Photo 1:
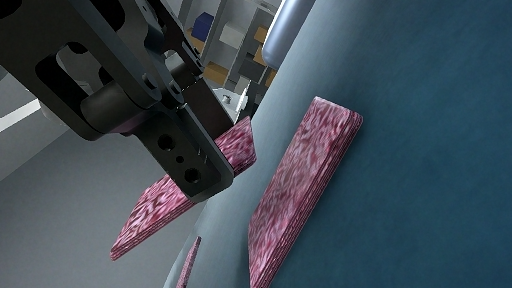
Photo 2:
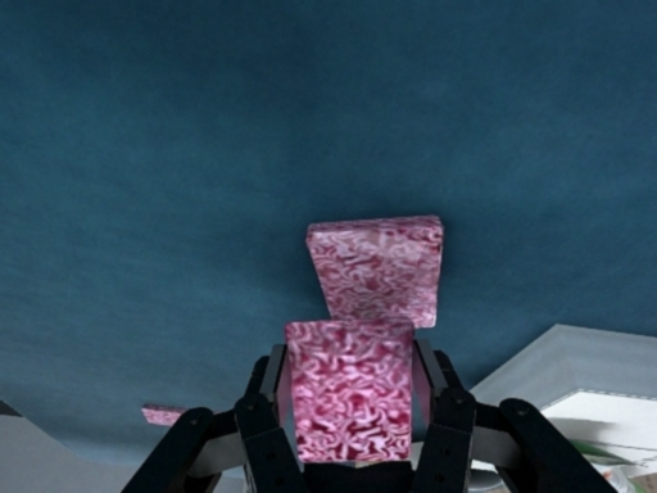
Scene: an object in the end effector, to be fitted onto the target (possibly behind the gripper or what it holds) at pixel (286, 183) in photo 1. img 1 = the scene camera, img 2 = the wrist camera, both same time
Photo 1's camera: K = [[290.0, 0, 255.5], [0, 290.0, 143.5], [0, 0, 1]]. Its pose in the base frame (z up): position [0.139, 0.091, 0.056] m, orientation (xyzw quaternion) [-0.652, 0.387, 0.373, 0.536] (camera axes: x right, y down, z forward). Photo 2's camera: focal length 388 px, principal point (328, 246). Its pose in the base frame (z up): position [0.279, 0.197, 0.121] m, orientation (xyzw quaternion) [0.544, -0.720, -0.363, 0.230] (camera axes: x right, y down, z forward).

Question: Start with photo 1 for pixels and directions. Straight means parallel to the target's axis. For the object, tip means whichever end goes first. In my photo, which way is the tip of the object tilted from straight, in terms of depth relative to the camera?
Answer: Away from the camera

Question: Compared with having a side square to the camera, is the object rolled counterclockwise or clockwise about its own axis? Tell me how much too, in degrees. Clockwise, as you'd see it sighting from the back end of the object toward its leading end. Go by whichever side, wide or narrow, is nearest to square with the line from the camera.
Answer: clockwise, 25°

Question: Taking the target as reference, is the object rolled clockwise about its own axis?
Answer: yes

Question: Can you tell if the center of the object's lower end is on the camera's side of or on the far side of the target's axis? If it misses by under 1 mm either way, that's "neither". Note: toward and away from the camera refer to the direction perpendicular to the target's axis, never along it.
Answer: far side

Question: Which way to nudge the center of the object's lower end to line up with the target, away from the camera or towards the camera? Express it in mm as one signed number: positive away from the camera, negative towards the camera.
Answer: -24.4

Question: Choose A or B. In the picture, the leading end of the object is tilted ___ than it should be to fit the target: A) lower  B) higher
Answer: A

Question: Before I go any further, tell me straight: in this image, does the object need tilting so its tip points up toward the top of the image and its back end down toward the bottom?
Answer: Yes
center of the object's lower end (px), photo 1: (188, 184)
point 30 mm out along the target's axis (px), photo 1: (230, 158)
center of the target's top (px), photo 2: (379, 288)
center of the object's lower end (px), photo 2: (353, 393)
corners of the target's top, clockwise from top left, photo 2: (303, 232), (445, 224), (435, 328), (334, 330)
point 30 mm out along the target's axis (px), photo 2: (380, 343)
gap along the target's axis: 43.2 mm
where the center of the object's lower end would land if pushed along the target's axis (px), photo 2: (354, 316)
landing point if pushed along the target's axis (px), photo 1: (260, 213)

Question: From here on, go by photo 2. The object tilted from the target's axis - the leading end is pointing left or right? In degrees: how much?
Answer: left, 4°

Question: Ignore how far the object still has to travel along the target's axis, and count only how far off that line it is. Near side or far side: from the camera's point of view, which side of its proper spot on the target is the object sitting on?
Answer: Far side

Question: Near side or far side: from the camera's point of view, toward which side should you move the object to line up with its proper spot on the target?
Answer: Near side
